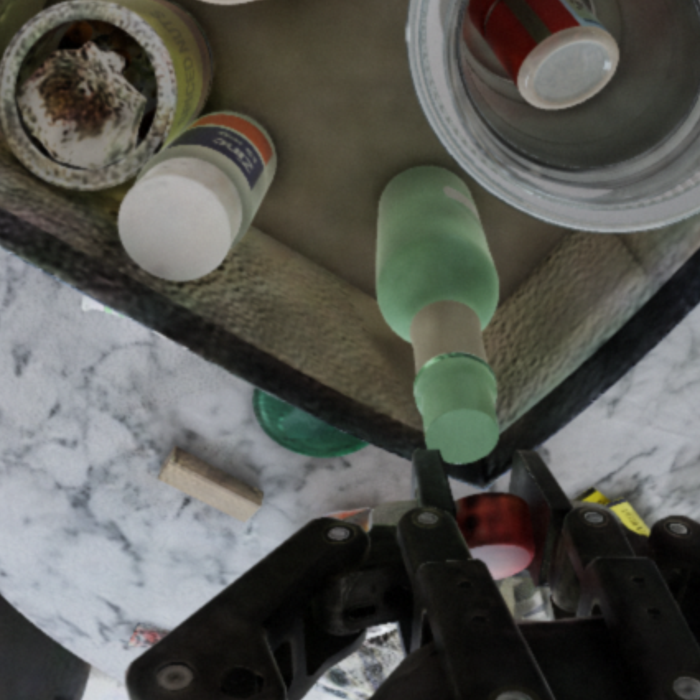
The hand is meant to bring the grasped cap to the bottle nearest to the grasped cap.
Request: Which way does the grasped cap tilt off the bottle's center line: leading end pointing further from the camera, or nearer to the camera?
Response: nearer
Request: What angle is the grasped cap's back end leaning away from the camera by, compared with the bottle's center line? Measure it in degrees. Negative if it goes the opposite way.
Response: +11
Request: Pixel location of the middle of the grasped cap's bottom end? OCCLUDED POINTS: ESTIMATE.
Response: [482, 516]
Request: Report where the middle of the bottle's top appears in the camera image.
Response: [462, 437]
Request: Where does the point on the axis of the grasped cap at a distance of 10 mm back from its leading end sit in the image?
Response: [487, 551]
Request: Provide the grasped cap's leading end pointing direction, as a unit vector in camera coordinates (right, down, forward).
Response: [-0.03, -0.80, 0.60]
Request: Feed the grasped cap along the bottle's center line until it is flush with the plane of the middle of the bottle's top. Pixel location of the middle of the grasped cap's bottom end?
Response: [470, 436]
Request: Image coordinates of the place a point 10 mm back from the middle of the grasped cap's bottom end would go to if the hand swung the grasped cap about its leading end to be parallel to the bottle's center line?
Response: [487, 547]
